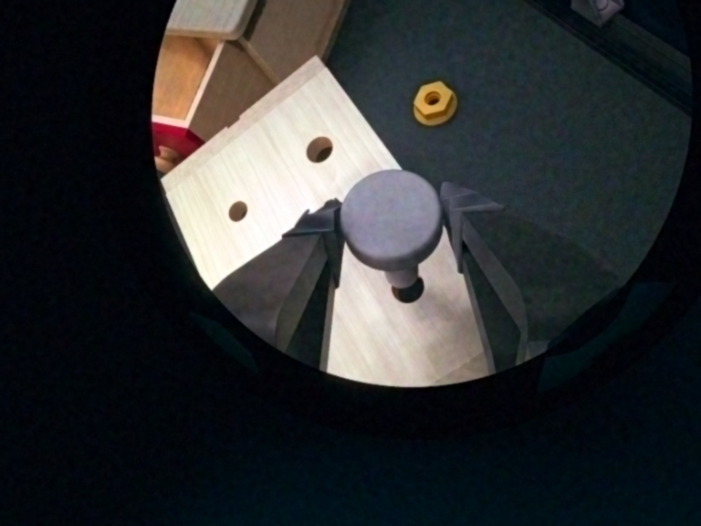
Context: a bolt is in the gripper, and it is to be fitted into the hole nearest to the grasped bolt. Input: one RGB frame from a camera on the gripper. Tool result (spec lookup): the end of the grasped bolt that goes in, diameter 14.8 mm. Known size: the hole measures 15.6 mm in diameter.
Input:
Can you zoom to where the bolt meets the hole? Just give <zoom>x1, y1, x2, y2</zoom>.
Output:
<zoom>330, 230, 450, 350</zoom>
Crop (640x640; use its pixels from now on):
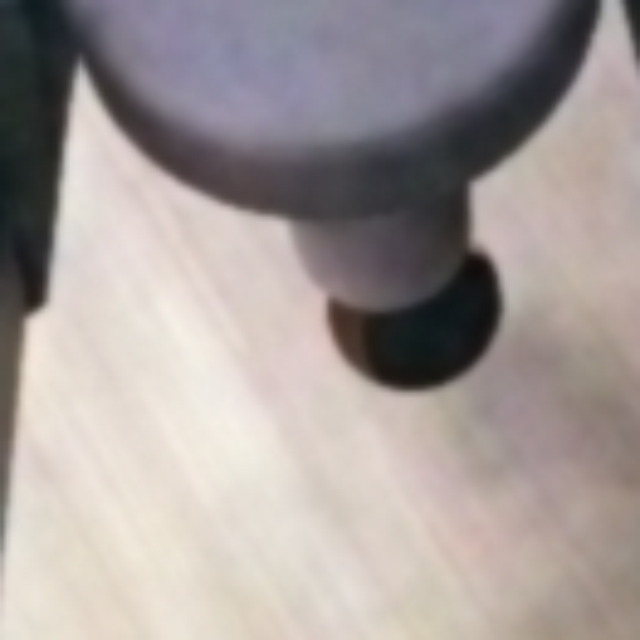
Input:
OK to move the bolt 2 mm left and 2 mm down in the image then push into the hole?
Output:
No. Swing the bolt's back end 11° left and 7° down in the image, pivoting on its leading end. Then make that move, and slide it straight in.
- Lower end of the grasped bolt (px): [382, 228]
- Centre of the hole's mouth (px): [413, 303]
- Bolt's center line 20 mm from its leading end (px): [363, 130]
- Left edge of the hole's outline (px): [327, 310]
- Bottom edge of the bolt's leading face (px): [384, 313]
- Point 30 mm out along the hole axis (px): [320, 222]
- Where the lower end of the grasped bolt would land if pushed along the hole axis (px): [436, 279]
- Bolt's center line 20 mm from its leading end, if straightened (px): [313, 164]
